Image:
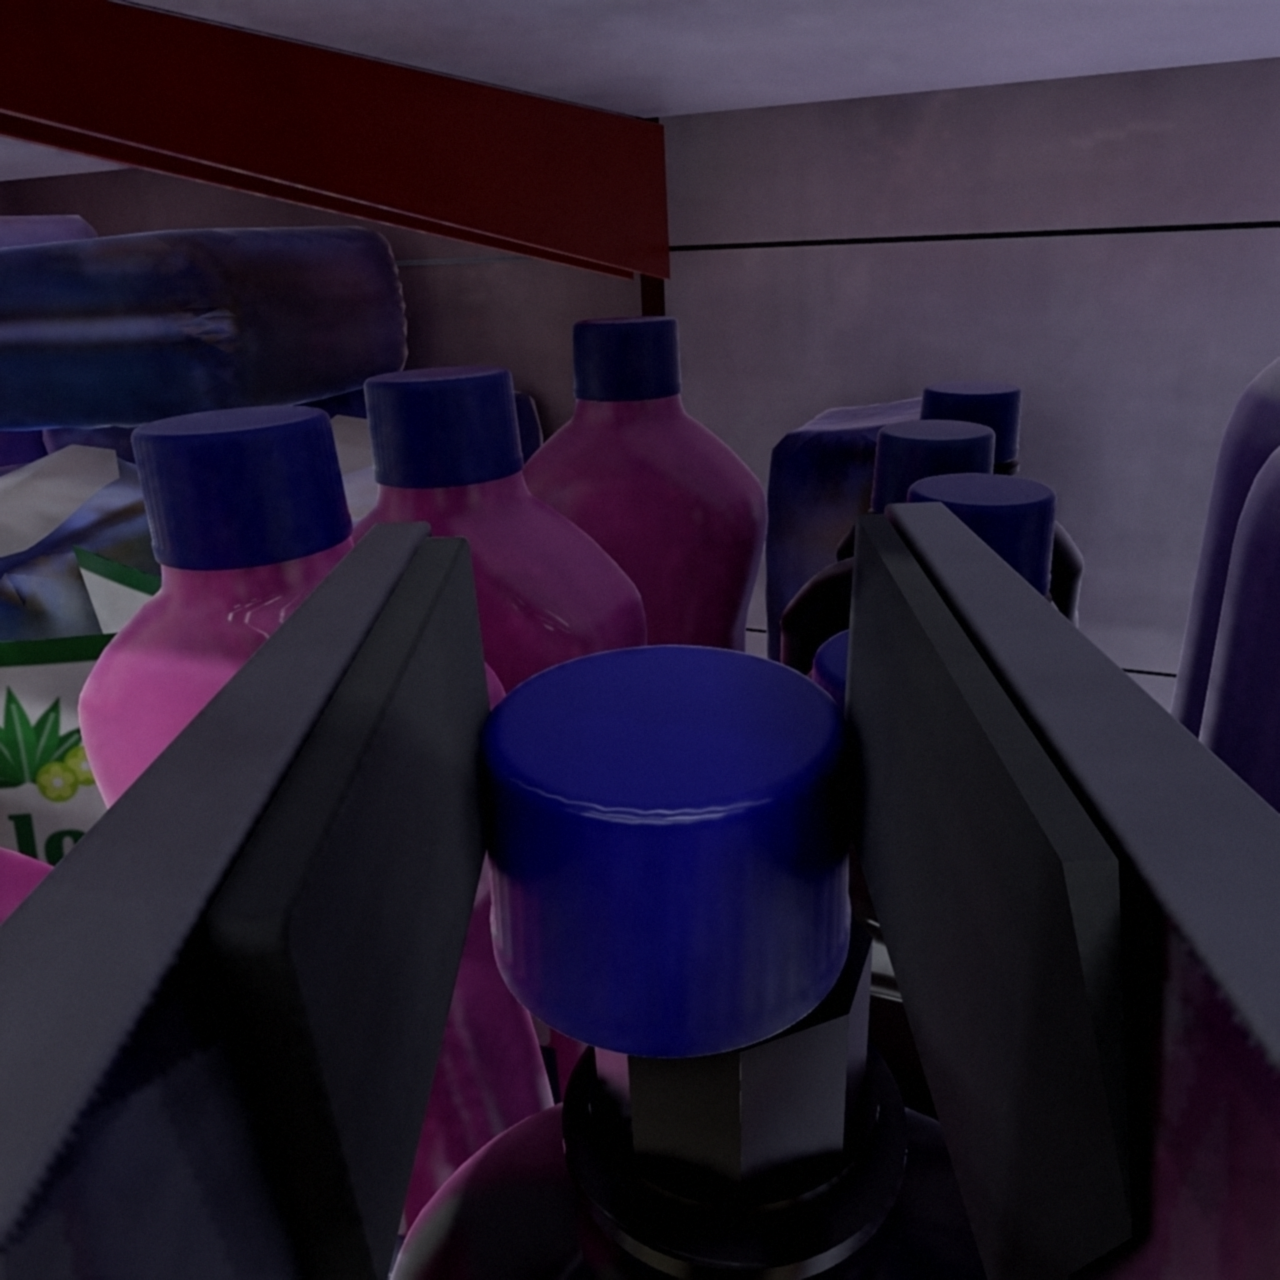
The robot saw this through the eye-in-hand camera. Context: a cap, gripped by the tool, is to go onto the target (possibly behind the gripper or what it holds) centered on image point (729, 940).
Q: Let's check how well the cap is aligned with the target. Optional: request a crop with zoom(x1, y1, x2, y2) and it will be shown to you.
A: zoom(360, 600, 990, 1230)
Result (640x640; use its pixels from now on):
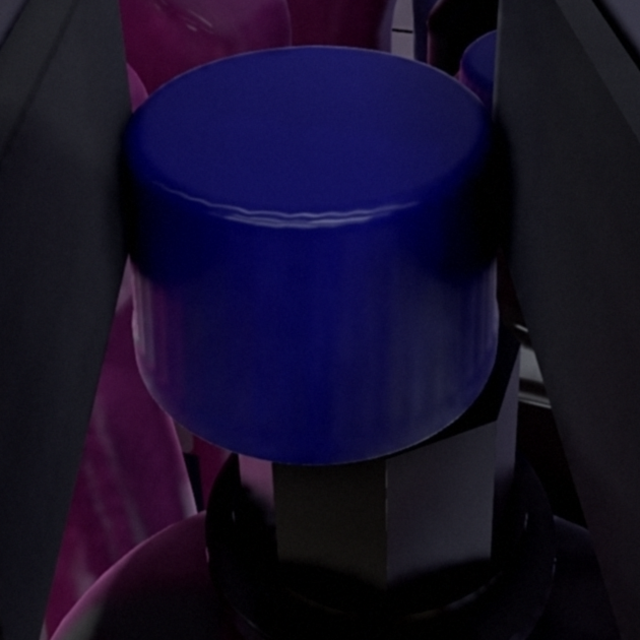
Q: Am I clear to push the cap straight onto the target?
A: Not yet. Move the cap 4.8 mm right. Then slide it straight on.
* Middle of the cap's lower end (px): (315,326)
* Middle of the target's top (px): (375,345)
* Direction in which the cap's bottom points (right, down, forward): [0.04, 0.92, 0.40]
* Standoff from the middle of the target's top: 1.9 mm
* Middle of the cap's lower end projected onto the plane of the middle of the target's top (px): (315,345)
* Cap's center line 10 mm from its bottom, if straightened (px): (310,219)
